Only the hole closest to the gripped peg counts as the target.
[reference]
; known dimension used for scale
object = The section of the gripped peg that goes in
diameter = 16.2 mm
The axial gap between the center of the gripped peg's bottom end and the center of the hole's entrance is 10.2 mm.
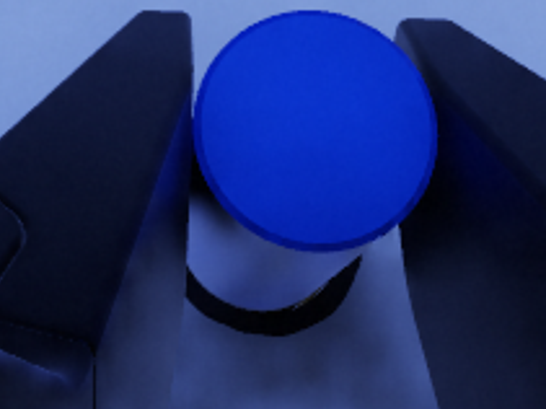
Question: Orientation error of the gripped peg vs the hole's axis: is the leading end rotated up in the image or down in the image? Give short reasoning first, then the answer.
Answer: Leading end at (259, 226)
30 mm back along its center line: (286, 175)
If it were straight, that would be at (344, 159)
The difference has a component of 16.9 px down in the image
At about 12.57 px/mm, that's 16.9 / 12.57 = 1.3 mm
Its rear end leans asin(1.3 / 30) = 2° that way, so its leading end points up in the image
Final answer: up

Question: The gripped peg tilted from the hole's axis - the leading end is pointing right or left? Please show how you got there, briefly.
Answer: Leading end at (259, 226)
30 mm back along its center line: (286, 175)
If it were straight, that would be at (344, 159)
The difference has a component of 57.3 px left
At about 12.26 px/mm, that's 57.3 / 12.26 = 4.7 mm
Its rear end leans asin(4.7 / 30) = 9° that way, so its leading end points right
Final answer: right

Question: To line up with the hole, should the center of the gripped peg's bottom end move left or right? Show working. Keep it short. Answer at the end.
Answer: Leading end at (259, 226), hole at (263, 229)
Gap along the axis ≈ 10.2 mm
Pushed straight in, it lands at (237, 243)
Its miss has a component of 26.8 px left
Scale that way ≈ 9.25 px/mm
Offset = 26.8 / 9.25 = 2.9 mm
Final answer: right

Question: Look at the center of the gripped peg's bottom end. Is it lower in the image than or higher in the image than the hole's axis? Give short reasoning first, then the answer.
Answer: Leading end at (259, 226), hole at (263, 229)
Gap along the axis ≈ 10.2 mm
Pushed straight in, it lands at (237, 243)
Its miss has a component of 14.9 px down in the image
Scale that way ≈ 9.6 px/mm
Offset = 14.9 / 9.6 = 1.6 mm
Final answer: lower
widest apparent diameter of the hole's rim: 166 px
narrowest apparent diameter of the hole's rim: 152 px
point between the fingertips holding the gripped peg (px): (270, 78)
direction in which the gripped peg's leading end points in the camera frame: [0.01, 0.36, 0.93]
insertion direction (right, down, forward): [-0.15, 0.40, 0.91]
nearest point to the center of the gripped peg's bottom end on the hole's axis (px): (287, 211)
